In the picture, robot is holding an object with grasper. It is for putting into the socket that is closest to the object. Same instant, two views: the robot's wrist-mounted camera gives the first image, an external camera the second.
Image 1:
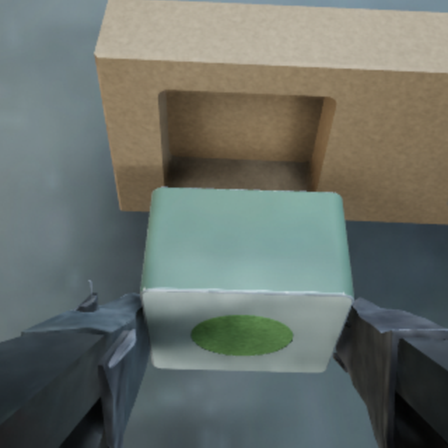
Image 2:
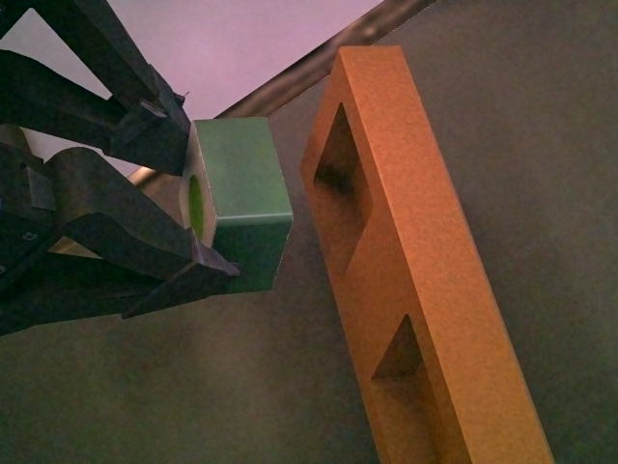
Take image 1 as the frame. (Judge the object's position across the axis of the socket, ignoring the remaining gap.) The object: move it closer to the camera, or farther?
Closer
